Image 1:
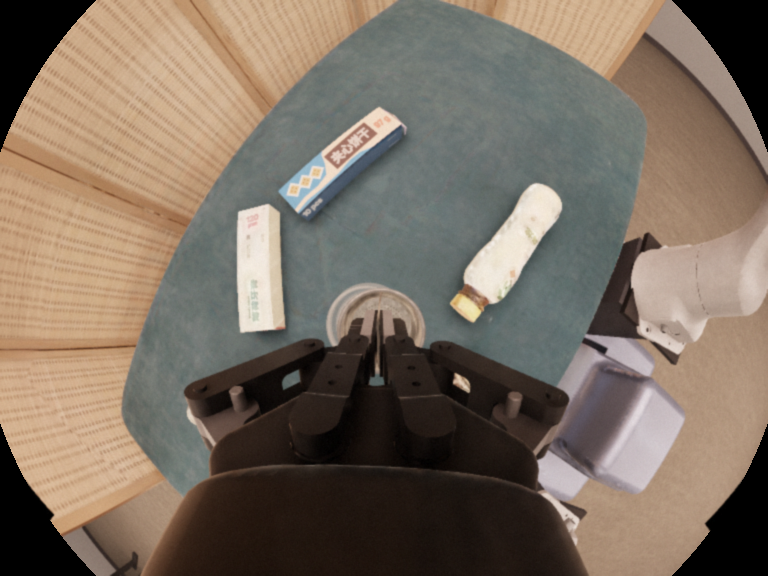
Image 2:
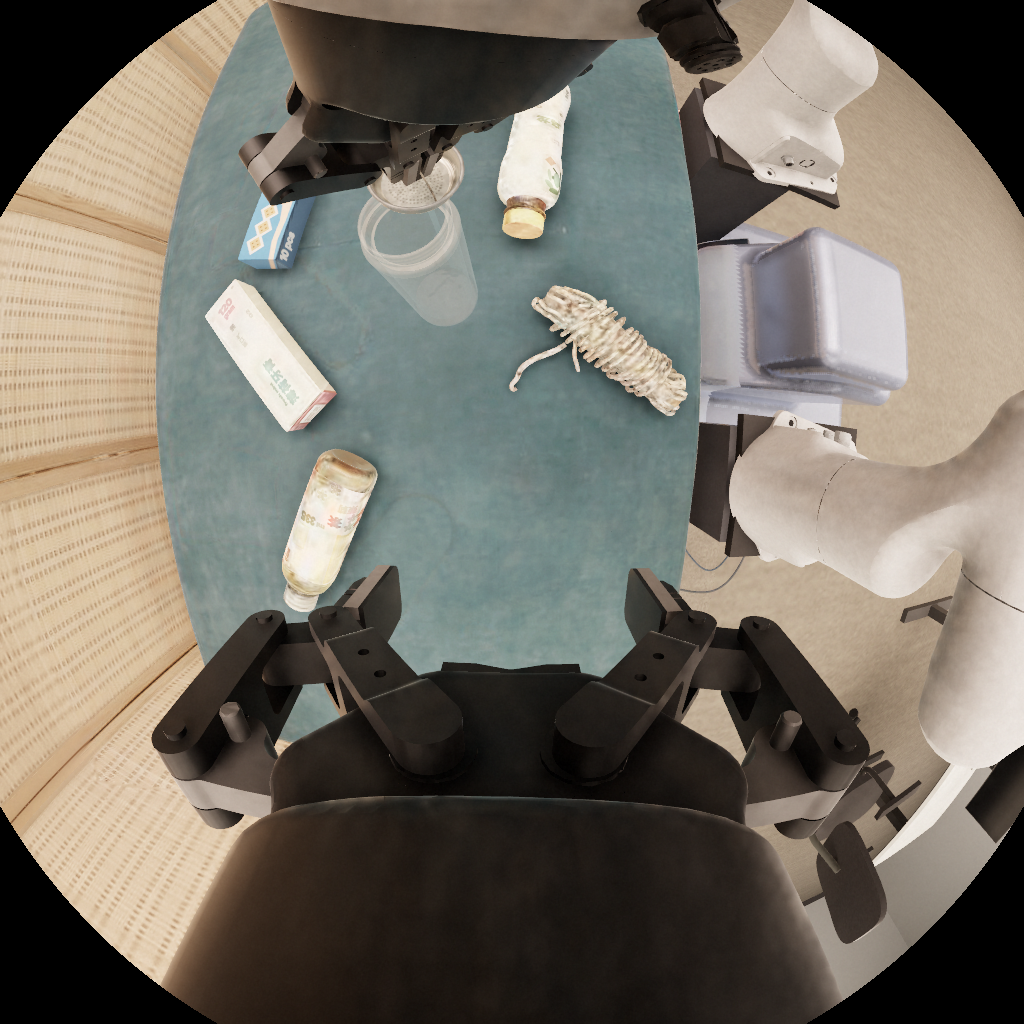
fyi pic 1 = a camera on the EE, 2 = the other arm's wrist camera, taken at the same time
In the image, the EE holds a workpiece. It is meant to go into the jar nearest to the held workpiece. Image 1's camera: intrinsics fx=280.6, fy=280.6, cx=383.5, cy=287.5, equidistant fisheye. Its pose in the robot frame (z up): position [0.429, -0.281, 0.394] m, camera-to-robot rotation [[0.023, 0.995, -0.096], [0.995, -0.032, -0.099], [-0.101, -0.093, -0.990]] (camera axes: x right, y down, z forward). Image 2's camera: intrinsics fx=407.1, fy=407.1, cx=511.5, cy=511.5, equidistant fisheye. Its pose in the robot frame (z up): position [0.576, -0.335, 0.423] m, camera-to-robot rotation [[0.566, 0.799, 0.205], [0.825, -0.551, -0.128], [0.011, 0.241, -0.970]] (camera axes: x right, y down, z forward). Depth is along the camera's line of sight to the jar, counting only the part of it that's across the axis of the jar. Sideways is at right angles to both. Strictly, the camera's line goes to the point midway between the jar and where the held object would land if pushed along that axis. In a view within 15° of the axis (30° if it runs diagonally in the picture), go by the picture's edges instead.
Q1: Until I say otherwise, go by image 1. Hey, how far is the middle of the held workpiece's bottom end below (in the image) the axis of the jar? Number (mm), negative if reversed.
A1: 0.0
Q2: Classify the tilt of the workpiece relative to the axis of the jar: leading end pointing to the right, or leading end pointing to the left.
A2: left
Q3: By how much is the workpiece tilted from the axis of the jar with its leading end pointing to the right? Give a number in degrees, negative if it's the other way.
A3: -6
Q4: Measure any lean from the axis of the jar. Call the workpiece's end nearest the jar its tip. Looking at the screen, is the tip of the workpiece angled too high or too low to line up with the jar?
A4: Too high
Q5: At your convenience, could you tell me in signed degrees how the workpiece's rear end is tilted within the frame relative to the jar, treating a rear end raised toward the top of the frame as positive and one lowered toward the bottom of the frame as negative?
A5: -9°
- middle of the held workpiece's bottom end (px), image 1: (381, 327)
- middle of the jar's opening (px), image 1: (363, 325)
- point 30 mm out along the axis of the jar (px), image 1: (355, 327)
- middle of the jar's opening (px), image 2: (402, 216)
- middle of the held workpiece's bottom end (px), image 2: (415, 181)
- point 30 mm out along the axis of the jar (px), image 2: (389, 194)
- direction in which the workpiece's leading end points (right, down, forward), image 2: [-0.19, -0.31, 0.93]
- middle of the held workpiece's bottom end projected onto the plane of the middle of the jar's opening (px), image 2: (424, 203)
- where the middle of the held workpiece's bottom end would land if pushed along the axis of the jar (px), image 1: (385, 325)
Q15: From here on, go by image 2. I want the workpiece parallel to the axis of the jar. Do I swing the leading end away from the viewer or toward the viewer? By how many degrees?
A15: 8° toward
